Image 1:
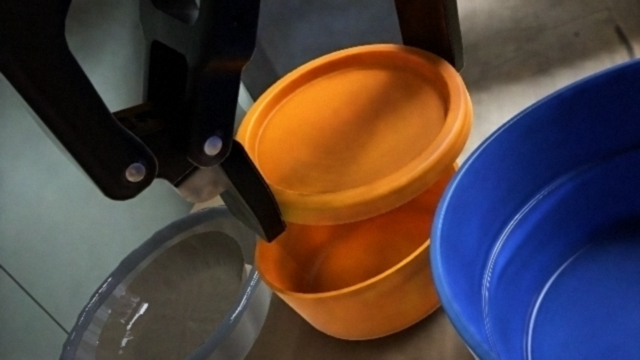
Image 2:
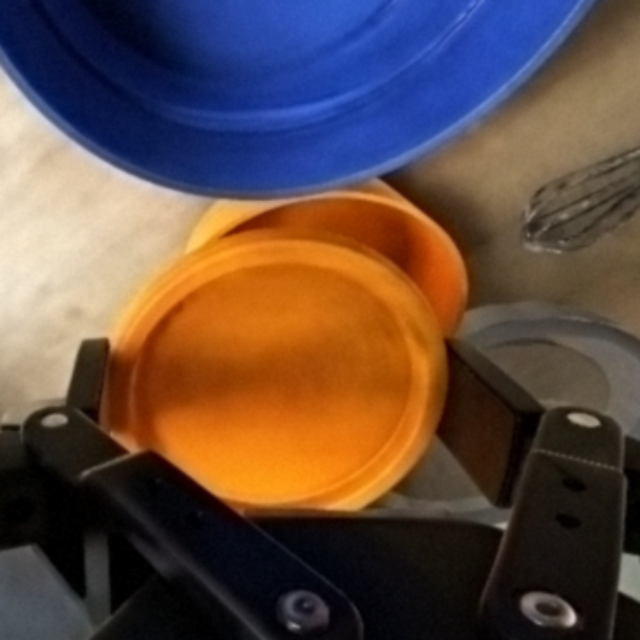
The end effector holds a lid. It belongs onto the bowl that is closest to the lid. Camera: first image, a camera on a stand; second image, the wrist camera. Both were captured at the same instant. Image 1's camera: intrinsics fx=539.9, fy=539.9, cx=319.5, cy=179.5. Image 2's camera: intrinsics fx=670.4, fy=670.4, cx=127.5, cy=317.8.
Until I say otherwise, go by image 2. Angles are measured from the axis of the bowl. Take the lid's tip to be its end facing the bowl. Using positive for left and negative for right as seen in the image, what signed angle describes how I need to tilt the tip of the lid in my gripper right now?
-6°
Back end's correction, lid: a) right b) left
b
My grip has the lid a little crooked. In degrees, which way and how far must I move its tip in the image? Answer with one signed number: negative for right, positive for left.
-6°
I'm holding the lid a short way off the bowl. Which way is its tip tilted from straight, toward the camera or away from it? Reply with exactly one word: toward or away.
away
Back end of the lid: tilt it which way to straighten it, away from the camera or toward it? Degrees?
Away from the camera, 15°
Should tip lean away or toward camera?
toward
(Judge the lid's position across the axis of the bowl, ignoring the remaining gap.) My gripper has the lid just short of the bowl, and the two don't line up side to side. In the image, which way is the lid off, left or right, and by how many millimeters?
Left, 13.7 mm
